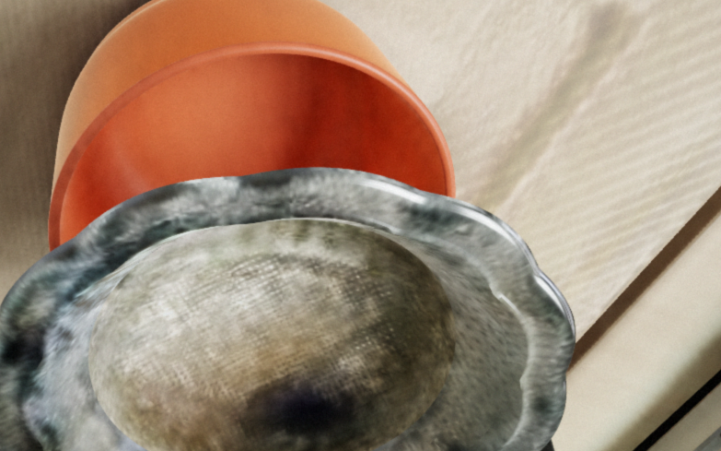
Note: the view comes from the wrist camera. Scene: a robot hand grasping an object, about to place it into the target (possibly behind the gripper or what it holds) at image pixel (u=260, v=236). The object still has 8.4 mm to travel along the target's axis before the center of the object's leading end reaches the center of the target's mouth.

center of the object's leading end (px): (267, 294)
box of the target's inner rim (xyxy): [60, 55, 445, 375]
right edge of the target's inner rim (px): (447, 184)
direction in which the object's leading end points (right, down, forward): [-0.08, -0.63, 0.77]
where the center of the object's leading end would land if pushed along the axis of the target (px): (259, 265)
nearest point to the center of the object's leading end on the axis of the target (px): (268, 265)
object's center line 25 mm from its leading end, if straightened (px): (295, 396)
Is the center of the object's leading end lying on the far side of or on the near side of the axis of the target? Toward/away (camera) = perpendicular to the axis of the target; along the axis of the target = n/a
far side
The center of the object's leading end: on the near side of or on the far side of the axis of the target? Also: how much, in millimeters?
far side, 6.5 mm
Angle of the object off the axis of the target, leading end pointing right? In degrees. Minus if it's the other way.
7
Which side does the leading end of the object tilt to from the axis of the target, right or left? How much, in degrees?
right, 7 degrees
